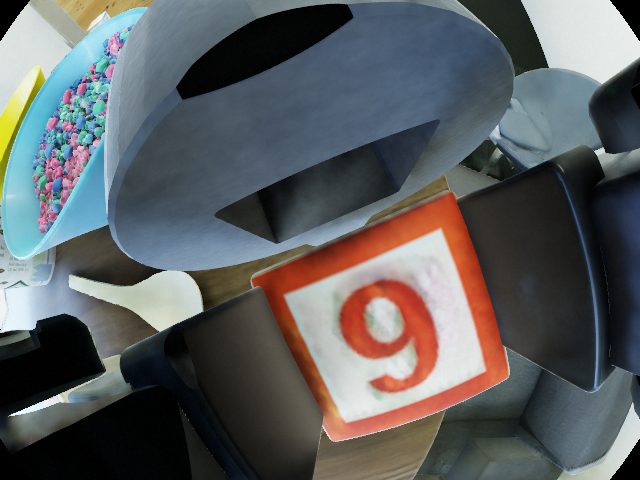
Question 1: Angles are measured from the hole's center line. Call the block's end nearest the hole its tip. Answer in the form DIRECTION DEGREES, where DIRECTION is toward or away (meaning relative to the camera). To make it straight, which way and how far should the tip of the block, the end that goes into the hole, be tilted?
away 6
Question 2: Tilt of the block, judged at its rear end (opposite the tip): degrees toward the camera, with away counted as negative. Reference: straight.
-6°
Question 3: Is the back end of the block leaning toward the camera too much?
No
